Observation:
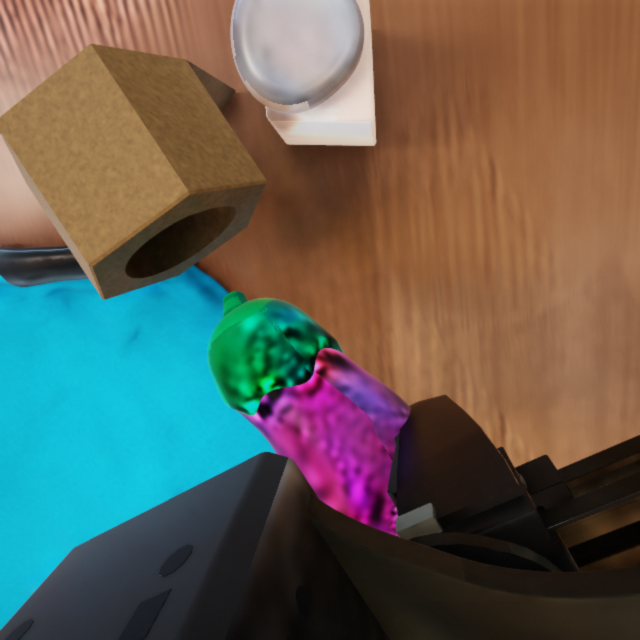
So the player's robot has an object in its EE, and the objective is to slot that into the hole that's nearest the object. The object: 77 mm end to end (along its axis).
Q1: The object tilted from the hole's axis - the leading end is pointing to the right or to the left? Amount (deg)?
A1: 0°
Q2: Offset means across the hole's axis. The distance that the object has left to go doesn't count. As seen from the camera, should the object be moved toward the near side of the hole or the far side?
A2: far
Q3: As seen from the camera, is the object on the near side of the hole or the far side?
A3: near
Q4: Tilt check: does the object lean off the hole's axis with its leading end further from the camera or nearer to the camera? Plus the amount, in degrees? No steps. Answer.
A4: nearer, 1°
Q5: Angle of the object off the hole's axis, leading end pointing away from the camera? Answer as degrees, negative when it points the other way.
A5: -1
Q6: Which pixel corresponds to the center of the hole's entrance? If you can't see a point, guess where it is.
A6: (183, 243)
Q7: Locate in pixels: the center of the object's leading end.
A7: (229, 293)
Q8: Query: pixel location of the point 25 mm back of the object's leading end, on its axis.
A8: (290, 385)
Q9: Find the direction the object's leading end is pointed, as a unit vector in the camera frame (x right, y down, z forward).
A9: [-0.55, -0.83, 0.01]
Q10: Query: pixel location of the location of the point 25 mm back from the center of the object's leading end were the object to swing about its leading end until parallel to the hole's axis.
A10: (290, 386)
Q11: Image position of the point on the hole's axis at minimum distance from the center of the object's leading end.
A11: (222, 302)
